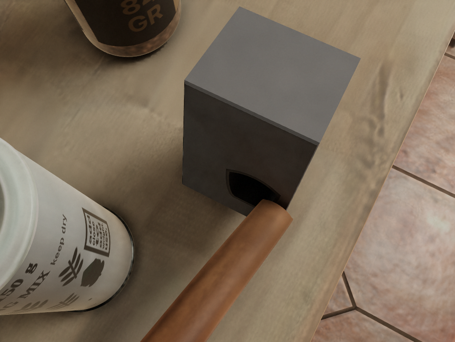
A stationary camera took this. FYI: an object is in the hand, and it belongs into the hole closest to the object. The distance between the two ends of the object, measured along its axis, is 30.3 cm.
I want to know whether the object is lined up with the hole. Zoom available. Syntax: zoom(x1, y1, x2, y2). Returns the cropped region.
zoom(160, 80, 410, 330)
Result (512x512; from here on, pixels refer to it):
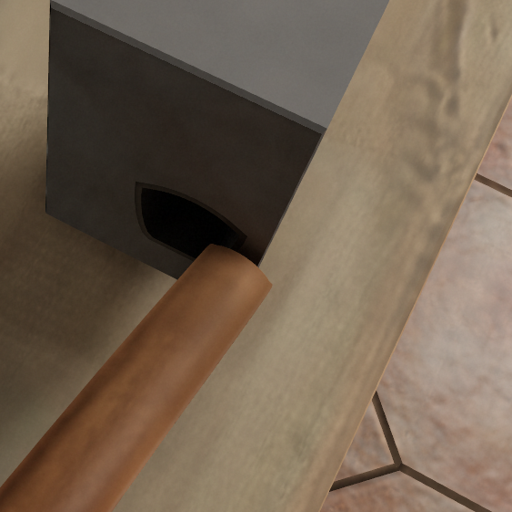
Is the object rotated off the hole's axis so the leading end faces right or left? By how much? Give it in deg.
right, 10°
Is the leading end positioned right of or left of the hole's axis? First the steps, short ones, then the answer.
Leading end at (236, 276), hole at (185, 227)
Gap along the axis ≈ 2.9 mm
Pushed straight in, it lands at (242, 262)
Its miss has a component of 67.5 px right
Scale that way ≈ 5.91 px/mm
Offset = 67.5 / 5.91 = 11.4 mm
Answer: right
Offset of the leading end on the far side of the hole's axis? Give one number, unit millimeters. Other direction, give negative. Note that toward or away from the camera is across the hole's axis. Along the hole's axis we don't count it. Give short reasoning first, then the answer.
Leading end at (236, 276), hole at (185, 227)
Gap along the axis ≈ 2.9 mm
Pushed straight in, it lands at (242, 262)
Its miss has a component of 4.4 px farther from the camera
Scale that way ≈ 2.75 px/mm
Offset = 4.4 / 2.75 = 1.6 mm
Answer: 1.6
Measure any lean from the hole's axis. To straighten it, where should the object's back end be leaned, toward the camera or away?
It should be leaned away from the camera.
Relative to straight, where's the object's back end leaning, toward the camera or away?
It's leaning toward the camera.
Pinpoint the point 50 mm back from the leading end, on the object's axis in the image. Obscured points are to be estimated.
(52, 509)
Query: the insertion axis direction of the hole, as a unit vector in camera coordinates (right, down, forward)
[0.45, -0.75, 0.48]
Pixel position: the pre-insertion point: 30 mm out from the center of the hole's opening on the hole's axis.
(102, 378)
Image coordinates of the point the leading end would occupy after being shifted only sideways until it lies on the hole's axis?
(178, 240)
